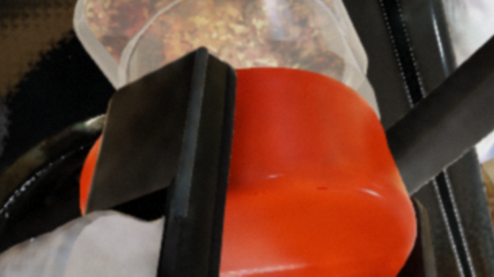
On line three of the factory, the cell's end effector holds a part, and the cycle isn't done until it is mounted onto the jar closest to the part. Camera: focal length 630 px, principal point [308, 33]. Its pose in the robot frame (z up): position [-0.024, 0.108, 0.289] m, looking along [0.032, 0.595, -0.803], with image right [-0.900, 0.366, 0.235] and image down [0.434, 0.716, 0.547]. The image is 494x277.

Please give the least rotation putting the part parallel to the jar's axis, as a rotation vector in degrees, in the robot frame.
[7, -2, 0]

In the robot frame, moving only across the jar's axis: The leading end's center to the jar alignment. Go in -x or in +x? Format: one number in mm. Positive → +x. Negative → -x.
-4.6

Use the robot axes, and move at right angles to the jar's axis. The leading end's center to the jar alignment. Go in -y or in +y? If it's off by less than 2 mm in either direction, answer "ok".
ok

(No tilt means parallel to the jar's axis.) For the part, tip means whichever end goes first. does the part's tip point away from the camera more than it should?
no

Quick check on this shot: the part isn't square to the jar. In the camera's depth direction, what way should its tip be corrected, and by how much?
Away from the camera, 7°

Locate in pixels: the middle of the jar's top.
[258, 146]

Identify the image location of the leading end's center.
[239, 174]

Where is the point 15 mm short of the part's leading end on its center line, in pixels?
[253, 244]

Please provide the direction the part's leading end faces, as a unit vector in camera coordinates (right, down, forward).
[-0.25, -0.64, 0.73]

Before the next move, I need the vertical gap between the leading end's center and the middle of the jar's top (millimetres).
5.9

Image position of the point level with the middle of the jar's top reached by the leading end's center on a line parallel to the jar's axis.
[235, 153]
